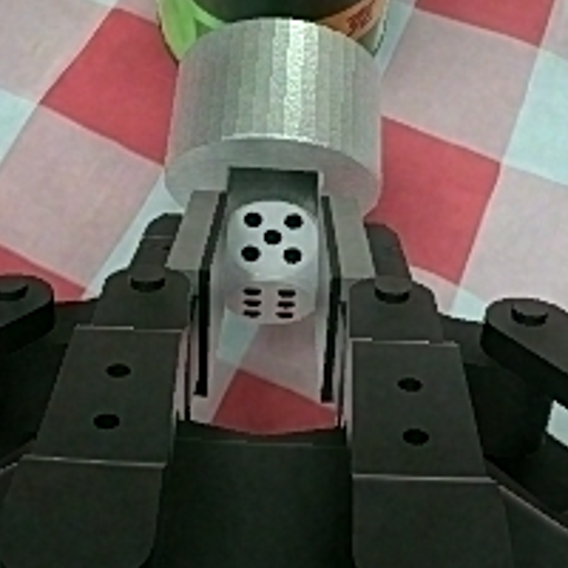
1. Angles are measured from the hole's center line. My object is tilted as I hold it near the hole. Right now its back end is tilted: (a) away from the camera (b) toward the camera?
b
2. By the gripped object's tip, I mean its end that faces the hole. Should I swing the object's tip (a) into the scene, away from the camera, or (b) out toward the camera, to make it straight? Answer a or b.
b
